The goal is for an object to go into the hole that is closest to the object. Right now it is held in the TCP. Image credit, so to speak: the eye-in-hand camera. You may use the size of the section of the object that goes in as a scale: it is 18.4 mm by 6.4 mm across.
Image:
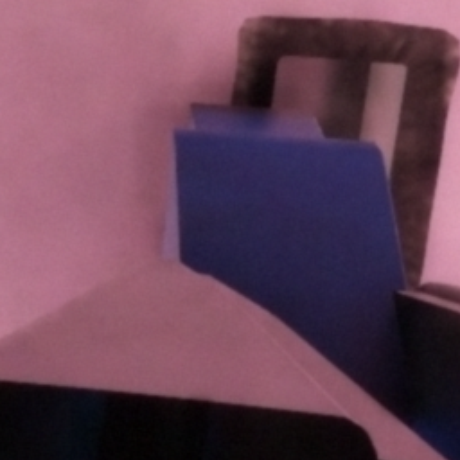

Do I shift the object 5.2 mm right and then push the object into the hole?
Not yet. Tilt the object's tail end 2.1° left and 7.3° away from the camera, pivoting on its leading end. Then make that move, and guide it straight in.
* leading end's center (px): [234, 271]
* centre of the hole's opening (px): [321, 220]
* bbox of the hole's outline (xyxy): [236, 53, 413, 372]
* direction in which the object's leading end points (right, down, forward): [-0.05, -0.24, 0.97]
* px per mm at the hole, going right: 17.9
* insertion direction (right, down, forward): [-0.04, -0.36, 0.93]
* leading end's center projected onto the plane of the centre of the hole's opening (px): [230, 242]
